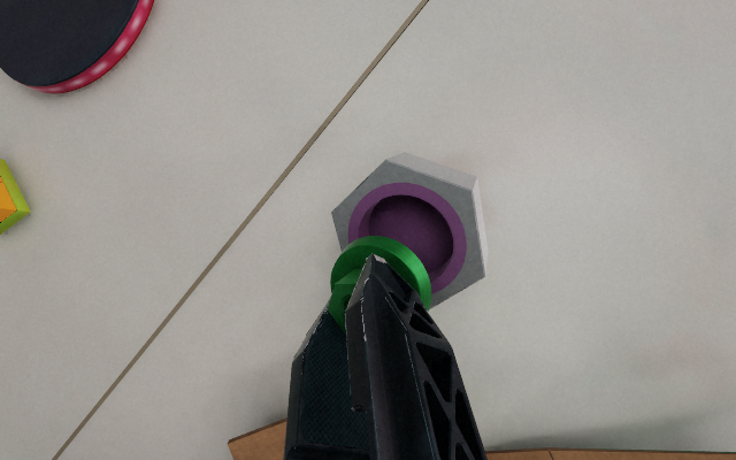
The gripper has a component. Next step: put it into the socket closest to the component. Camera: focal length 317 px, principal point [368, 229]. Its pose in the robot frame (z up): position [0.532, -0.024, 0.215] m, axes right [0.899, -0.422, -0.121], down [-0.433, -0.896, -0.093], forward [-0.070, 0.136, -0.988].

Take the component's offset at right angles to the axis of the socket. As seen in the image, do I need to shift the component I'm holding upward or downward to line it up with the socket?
upward

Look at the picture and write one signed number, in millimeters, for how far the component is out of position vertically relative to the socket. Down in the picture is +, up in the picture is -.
+11.2 mm

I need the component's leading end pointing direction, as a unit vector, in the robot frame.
[0.43, 0.14, -0.89]

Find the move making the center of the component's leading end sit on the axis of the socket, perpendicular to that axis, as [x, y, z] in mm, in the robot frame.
[7.5, 7.2, 5.4]

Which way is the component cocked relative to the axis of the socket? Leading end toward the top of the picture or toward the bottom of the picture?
down

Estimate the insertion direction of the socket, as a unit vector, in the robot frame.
[0.40, 0.25, -0.88]

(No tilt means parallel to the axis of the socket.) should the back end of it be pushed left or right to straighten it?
right

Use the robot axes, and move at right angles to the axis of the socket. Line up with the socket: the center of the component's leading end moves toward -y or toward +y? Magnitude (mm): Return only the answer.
+y, 7.2 mm
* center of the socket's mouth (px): [403, 242]
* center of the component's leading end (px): [380, 285]
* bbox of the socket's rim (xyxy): [358, 194, 453, 286]
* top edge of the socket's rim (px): [405, 195]
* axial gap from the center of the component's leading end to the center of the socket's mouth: 20.8 mm
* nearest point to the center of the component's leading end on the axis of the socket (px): [388, 261]
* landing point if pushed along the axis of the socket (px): [395, 264]
